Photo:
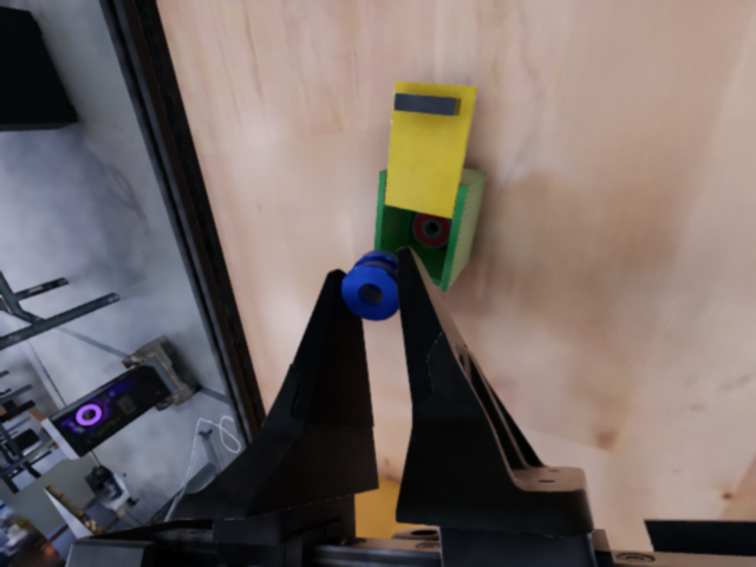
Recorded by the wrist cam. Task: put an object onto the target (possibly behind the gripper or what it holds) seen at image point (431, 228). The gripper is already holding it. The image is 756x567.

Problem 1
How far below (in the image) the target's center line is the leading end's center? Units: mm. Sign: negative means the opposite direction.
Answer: 5.4
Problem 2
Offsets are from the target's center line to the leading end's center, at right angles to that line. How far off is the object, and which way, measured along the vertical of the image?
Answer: 5.4 mm toward the bottom
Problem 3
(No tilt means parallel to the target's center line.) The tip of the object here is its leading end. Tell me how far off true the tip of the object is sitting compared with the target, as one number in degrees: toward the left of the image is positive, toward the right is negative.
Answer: 10.9°
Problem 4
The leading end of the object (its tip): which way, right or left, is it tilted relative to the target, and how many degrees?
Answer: Left, 10.9°
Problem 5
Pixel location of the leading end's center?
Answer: [382, 275]
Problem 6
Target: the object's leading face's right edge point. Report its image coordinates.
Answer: [410, 279]
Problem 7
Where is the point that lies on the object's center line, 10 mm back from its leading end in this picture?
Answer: [374, 289]
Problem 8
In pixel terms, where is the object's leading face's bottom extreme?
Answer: [382, 300]
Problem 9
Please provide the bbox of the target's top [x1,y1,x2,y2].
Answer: [411, 207, 452, 248]
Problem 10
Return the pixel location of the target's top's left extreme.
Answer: [411, 225]
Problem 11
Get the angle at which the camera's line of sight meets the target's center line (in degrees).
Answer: 24.8
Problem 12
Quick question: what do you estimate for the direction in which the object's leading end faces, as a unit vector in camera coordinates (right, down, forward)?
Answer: [0.27, -0.45, 0.85]
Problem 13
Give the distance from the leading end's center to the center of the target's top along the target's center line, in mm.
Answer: 42.9
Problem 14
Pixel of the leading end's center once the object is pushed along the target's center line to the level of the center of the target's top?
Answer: [424, 239]
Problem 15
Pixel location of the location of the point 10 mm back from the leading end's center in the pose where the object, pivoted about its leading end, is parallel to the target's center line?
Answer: [368, 287]
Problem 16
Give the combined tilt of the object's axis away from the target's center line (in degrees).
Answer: 11.0
